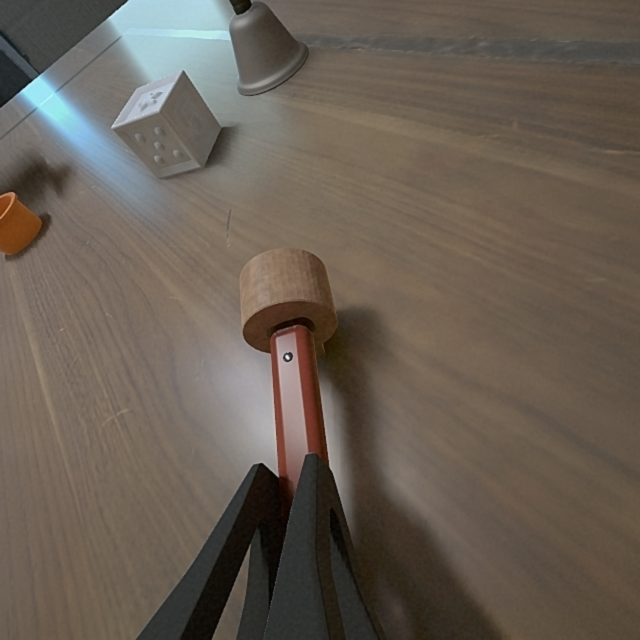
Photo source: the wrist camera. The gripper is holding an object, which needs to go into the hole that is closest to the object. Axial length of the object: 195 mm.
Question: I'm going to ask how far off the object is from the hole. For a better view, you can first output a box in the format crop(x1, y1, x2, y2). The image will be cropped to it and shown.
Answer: crop(180, 290, 380, 490)
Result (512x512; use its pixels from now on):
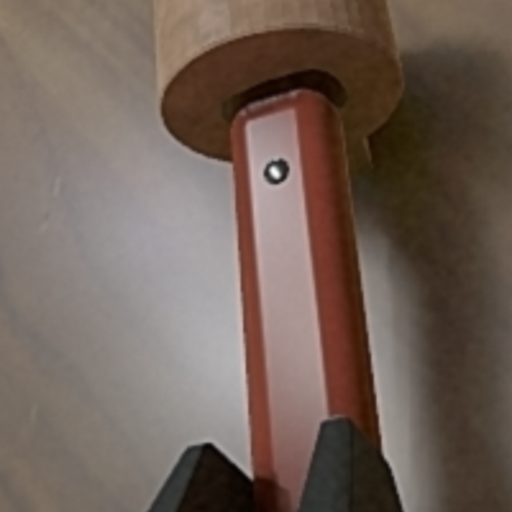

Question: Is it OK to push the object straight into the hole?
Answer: No. Swing the object's back end 2 degrees to the right and 7 degrees toward the viewer, pivoting on its leading end. Move the object 2.3 mm away from the viewer. Then guide it straight in.

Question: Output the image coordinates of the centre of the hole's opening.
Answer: (283, 103)

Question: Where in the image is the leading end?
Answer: (284, 101)

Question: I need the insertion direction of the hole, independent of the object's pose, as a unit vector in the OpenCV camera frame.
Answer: [-0.16, -0.81, 0.56]

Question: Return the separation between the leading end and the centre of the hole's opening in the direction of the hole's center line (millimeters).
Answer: 1.1

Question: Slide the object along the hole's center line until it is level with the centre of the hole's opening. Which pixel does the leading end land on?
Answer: (283, 95)
